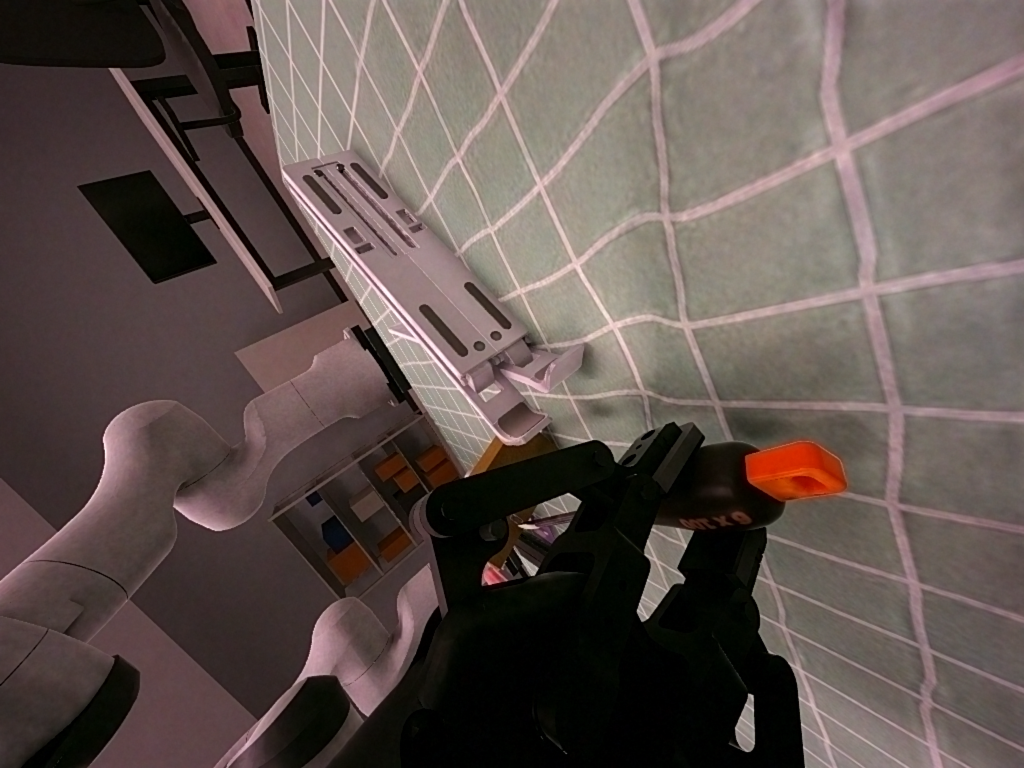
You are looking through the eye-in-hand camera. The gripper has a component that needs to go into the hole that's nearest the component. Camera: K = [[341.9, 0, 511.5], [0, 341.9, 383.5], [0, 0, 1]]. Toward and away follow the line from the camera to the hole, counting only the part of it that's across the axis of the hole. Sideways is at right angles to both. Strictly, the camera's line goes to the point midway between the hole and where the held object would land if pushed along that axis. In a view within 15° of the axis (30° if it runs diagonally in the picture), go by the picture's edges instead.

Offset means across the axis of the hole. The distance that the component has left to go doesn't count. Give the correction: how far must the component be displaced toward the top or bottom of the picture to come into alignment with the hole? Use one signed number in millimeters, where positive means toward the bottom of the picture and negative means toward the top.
-2.6 mm
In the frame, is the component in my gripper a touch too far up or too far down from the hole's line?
down
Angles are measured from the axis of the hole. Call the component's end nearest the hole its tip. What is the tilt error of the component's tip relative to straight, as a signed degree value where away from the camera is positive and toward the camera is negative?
+15.2°
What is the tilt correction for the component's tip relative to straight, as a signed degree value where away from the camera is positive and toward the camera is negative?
-15.2°
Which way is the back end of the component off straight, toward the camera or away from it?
Toward the camera, by 15.2°.
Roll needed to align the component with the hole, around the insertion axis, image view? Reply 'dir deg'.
cw 10.4
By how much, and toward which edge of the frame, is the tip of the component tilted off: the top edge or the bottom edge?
17.3° toward the bottom edge
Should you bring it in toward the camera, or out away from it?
In toward the camera
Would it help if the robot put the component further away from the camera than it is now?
No
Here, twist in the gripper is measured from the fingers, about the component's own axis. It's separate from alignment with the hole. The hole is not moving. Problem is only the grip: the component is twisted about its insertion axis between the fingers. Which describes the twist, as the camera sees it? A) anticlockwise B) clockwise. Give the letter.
A
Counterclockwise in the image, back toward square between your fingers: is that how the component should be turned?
No
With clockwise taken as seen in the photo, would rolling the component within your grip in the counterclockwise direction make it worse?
Yes
